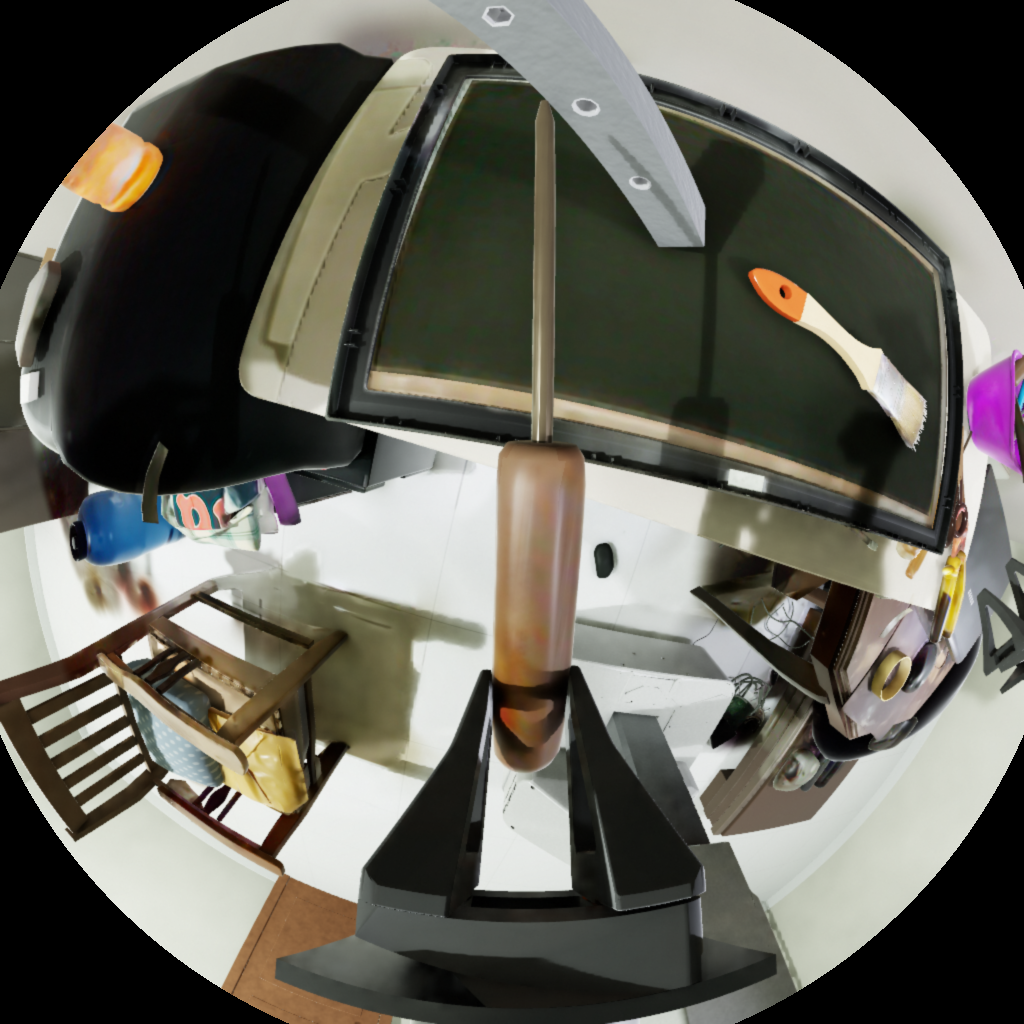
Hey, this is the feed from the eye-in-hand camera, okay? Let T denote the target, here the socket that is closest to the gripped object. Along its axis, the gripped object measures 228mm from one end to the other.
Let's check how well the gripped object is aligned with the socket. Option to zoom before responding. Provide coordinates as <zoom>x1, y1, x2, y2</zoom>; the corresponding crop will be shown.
<zoom>440, 30, 620, 210</zoom>
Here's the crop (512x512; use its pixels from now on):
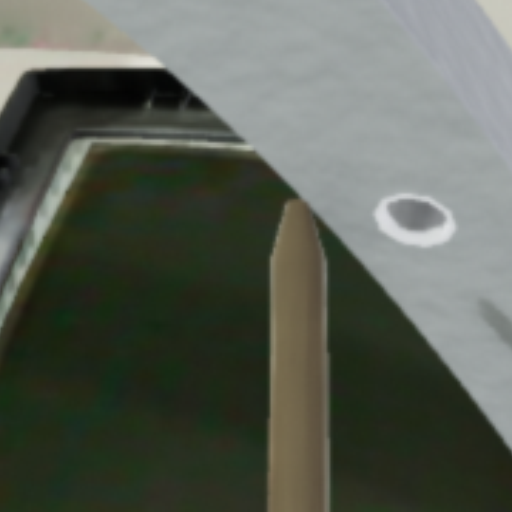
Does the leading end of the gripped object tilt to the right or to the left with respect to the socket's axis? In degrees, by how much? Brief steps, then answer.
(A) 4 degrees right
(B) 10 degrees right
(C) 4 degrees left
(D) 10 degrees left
Leading end at (297, 205)
30 mm back along its center line: (299, 406)
If it were straight, that would be at (249, 380)
The difference has a component of 53.6 px to the right
At about 10.72 px/mm, that's 53.6 / 10.72 = 5.0 mm
Its tail end leans asin(5.0 / 30) = 10° that way, so its leading end points to the left
Answer: D
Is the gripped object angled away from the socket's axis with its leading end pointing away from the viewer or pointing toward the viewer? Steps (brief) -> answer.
Leading end at (297, 205)
30 mm back along its center line: (299, 406)
If it were straight, that would be at (249, 380)
The difference has a component of 21.0 px away from the viewer
At about 6.17 px/mm, that's 21.0 / 6.17 = 3.4 mm
Its tail end leans asin(3.4 / 30) = 7° that way, so its leading end points toward the viewer
Answer: Toward
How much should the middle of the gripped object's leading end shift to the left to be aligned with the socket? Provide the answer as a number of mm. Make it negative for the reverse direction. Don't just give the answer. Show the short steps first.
Leading end at (297, 205), socket at (415, 220)
Gap along the axis ≈ 12.8 mm
Pushed straight in, it lands at (314, 147)
Its miss has a component of 114.8 px to the left
Scale that way ≈ 8.99 px/mm
Offset = 114.8 / 8.99 = 12.8 mm
Answer: -12.8
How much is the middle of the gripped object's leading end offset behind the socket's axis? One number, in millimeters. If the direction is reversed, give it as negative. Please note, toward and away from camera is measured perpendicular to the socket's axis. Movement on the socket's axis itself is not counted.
-8.8
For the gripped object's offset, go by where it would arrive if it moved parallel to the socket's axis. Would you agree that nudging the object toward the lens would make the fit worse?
Yes
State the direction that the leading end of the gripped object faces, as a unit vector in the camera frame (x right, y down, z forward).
[0.02, -0.96, -0.29]
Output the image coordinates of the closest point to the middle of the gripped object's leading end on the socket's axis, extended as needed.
(403, 280)
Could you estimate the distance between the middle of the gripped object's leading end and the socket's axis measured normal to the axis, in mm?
15.5 mm
